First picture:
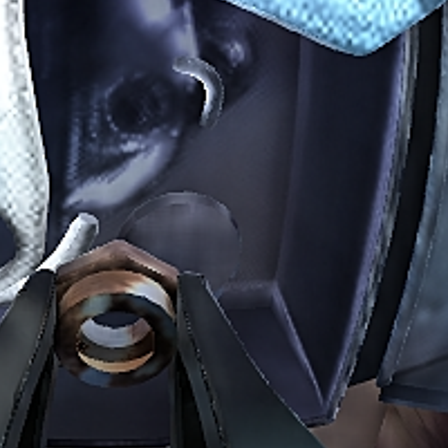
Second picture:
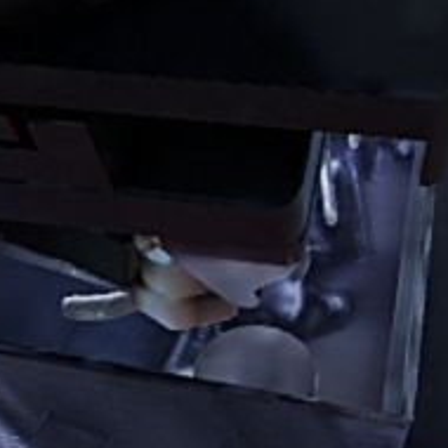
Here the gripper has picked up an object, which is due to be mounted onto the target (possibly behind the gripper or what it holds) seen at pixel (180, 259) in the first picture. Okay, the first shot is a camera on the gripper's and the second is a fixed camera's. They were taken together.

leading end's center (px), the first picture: (115, 298)
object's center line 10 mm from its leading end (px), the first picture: (115, 325)
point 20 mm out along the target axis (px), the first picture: (194, 306)
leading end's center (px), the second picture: (190, 292)
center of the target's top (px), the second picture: (255, 367)
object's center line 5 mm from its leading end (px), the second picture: (188, 275)
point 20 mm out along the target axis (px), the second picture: (256, 308)
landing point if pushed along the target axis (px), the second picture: (195, 350)
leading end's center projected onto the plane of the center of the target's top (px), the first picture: (113, 252)
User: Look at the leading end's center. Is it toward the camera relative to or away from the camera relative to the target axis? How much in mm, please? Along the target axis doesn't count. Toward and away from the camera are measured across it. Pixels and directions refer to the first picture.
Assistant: toward, 5.6 mm
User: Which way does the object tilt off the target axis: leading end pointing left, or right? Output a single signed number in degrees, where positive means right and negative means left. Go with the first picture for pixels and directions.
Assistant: 1
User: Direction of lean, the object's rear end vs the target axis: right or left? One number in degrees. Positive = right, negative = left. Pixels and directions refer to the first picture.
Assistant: -1
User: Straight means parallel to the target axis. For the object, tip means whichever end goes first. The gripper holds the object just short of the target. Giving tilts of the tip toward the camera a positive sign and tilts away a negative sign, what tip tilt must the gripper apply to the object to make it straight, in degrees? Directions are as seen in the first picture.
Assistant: +4°
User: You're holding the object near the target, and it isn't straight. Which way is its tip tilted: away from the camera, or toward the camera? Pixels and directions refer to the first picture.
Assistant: away
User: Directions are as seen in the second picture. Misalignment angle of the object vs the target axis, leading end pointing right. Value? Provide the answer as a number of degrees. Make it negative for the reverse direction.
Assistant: 1
